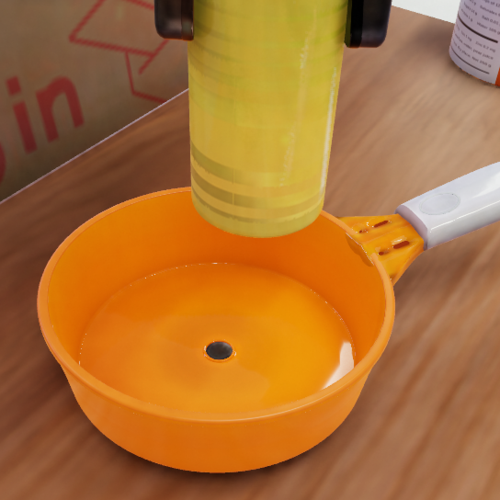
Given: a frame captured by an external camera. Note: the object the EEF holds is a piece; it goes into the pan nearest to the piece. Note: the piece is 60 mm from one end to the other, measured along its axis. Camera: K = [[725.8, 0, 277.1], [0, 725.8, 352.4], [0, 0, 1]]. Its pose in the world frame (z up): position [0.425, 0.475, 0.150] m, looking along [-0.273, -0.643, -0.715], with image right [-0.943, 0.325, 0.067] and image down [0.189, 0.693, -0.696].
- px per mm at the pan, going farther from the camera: 2.6
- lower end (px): [257, 198]
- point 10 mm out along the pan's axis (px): [220, 252]
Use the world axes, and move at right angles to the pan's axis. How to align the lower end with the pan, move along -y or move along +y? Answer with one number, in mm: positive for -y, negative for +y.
5.9
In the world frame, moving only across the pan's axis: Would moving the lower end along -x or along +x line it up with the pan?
+x
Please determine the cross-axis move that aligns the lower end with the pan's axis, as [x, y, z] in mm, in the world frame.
[6.8, -5.9, 0.0]
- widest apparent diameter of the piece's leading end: 132 px
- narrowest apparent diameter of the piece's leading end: 76 px
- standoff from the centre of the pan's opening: 28.2 mm
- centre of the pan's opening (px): [219, 283]
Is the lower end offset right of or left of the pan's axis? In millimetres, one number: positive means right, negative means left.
8.3
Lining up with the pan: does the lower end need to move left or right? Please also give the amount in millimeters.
8.3 mm left
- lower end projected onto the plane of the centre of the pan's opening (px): [252, 294]
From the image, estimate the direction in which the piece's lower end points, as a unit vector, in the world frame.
[-0.01, -0.01, -1.00]
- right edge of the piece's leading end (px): [323, 201]
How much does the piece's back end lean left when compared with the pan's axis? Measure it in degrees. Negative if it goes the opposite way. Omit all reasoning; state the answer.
0.2
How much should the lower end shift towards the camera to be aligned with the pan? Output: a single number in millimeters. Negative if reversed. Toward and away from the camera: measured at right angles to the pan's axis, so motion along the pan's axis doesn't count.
-3.5
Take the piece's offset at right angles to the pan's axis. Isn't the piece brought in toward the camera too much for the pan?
Yes
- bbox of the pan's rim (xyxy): [47, 190, 385, 411]
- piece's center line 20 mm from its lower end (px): [262, 116]
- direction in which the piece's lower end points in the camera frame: [-0.06, 0.69, 0.72]
